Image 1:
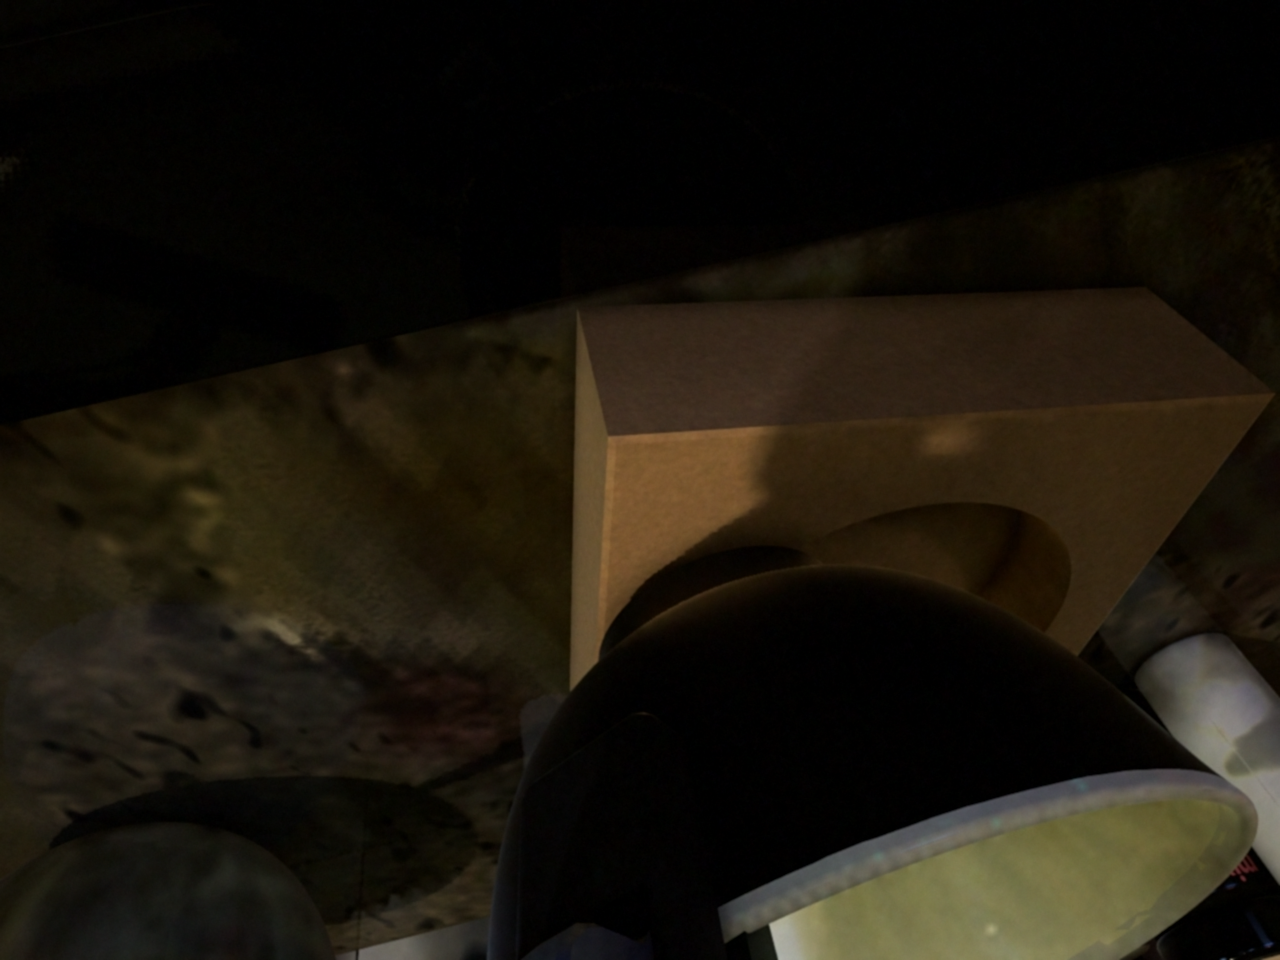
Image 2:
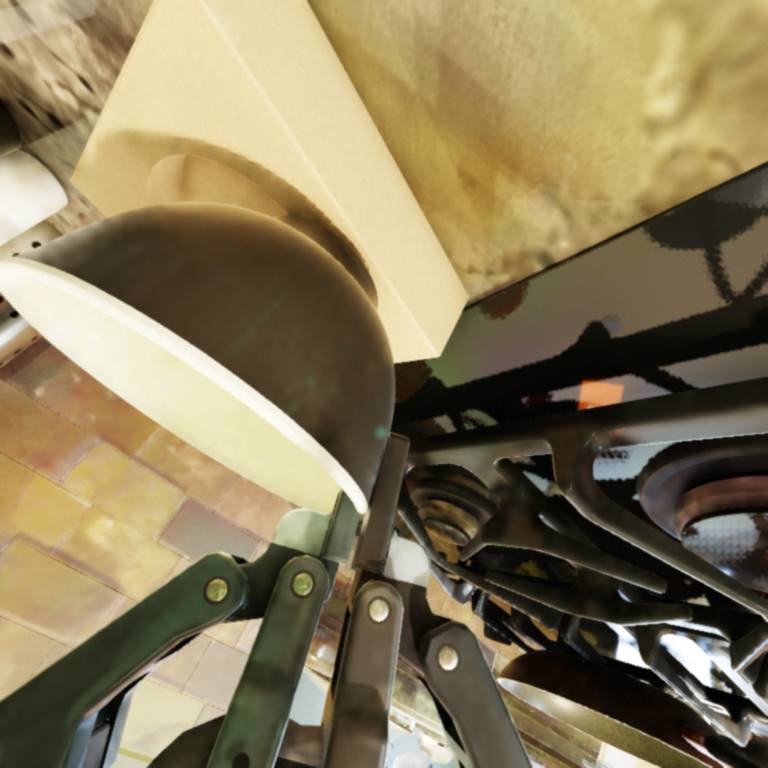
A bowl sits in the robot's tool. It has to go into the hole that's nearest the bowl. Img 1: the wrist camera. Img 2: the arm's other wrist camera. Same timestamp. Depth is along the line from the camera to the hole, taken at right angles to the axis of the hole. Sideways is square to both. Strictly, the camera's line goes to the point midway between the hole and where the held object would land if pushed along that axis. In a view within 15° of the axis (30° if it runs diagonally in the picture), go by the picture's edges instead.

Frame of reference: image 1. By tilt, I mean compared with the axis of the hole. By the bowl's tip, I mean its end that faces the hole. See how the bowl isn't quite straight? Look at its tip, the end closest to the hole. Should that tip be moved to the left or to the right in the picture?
Right
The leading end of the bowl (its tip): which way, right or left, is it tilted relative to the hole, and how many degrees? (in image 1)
Left, 5°
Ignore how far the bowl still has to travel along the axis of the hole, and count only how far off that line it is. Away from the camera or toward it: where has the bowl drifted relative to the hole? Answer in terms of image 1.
Toward it
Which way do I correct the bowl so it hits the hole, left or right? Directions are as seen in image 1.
right
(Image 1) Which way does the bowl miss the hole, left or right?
left
